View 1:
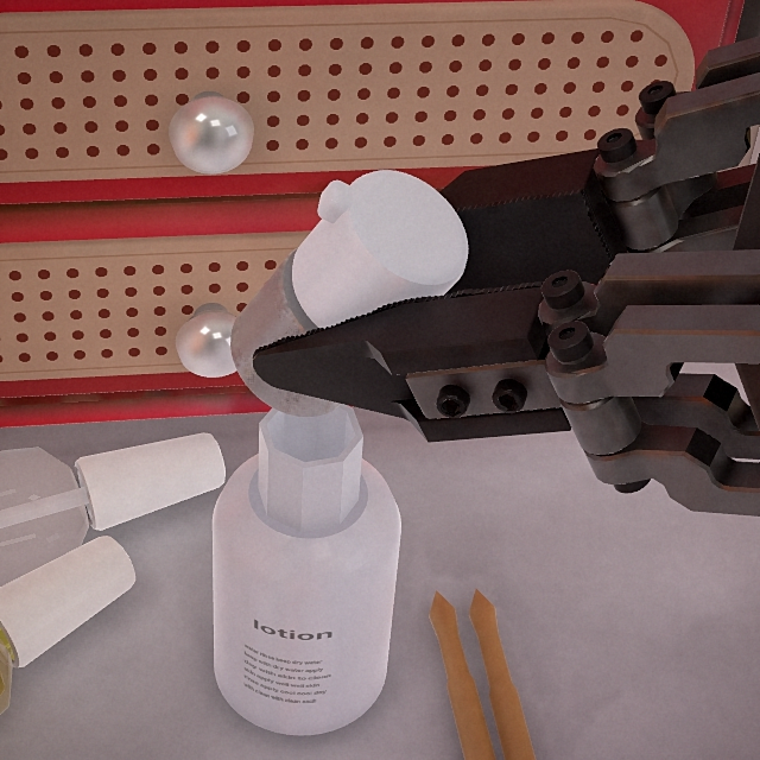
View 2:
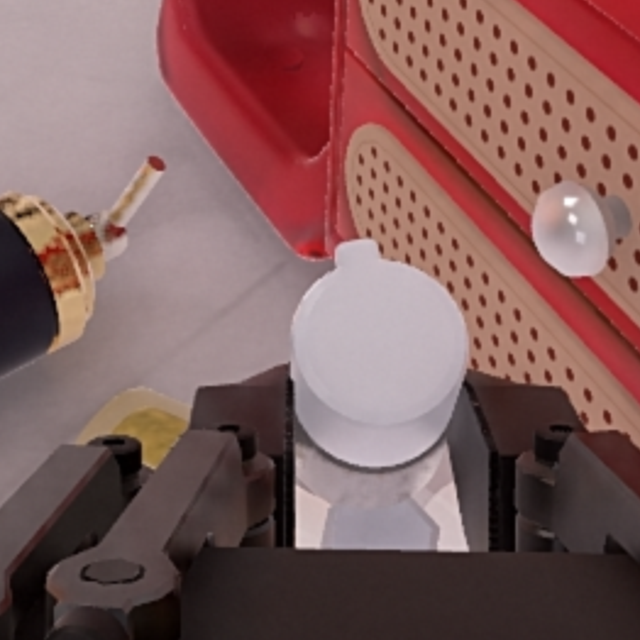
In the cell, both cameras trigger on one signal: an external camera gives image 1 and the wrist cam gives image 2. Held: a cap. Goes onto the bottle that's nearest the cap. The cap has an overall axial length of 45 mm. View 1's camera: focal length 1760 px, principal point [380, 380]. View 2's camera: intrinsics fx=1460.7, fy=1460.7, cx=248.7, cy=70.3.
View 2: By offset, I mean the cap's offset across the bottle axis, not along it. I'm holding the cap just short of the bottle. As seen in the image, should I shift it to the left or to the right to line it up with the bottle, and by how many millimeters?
To the right, 4 mm
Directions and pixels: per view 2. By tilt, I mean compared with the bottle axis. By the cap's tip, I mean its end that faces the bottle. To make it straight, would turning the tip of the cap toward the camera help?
Yes
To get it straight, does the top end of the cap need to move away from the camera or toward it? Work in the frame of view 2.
Away
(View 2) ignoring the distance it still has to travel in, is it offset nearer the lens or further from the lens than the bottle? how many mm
further from the lens, 3 mm
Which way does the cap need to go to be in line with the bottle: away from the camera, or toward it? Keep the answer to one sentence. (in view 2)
It needs to go toward the camera.
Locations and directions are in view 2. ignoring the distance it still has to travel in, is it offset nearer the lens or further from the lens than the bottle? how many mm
further from the lens, 3 mm
